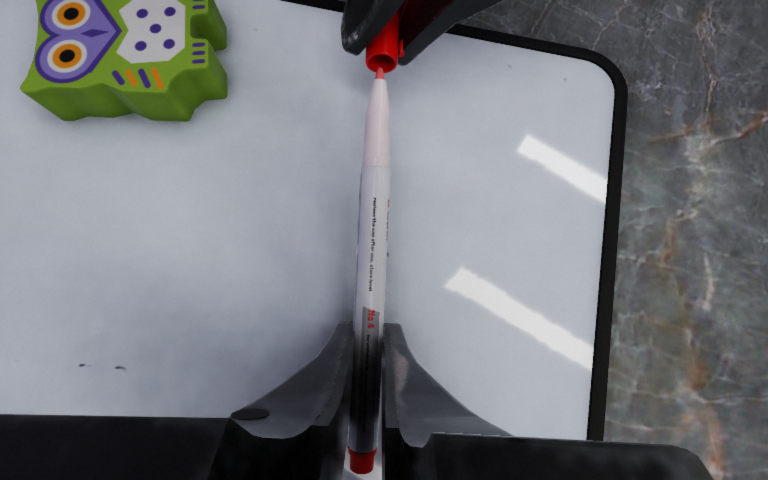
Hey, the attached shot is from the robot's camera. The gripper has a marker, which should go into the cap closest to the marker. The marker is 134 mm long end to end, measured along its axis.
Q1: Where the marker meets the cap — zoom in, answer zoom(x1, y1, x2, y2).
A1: zoom(290, 50, 430, 190)
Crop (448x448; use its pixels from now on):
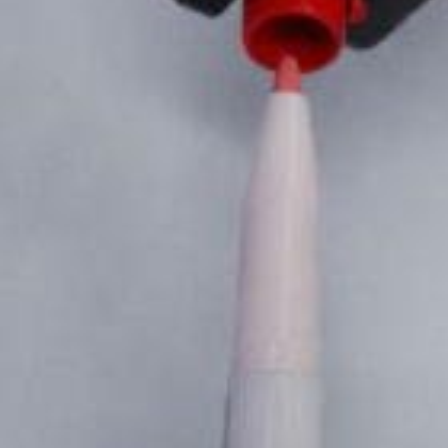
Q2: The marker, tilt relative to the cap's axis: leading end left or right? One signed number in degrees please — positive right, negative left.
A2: 1
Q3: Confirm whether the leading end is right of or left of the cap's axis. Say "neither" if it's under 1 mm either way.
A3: neither
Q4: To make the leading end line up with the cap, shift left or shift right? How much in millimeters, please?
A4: 0 mm
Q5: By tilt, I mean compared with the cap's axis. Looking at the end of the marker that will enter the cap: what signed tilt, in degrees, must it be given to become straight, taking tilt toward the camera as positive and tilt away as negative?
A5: -15°
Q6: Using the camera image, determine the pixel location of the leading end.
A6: (289, 57)
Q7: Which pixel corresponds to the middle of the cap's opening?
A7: (292, 43)
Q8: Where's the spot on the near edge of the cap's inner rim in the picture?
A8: (293, 14)
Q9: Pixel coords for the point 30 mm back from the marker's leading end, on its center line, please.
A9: (275, 352)
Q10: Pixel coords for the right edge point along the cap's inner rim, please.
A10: (336, 44)
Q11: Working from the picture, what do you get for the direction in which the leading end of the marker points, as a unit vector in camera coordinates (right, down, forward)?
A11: [0.05, -1.00, -0.03]
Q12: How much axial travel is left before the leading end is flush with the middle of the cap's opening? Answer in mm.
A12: 2 mm
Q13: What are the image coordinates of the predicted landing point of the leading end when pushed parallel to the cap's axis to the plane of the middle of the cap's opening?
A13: (289, 43)
